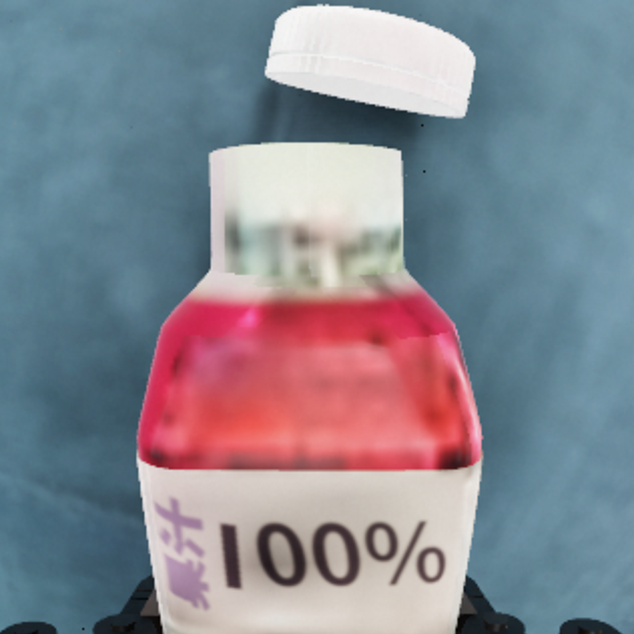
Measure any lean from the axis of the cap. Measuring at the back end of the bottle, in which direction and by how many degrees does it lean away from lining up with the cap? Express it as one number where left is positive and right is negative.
-12°
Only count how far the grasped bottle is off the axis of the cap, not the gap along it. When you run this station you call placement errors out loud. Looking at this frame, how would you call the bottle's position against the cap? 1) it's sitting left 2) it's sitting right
1
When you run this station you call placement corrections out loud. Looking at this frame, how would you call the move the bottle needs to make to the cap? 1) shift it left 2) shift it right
2
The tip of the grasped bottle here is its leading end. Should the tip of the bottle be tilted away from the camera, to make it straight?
No
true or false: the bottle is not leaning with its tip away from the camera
false
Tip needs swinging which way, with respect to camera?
Toward the camera.
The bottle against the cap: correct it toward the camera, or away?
away
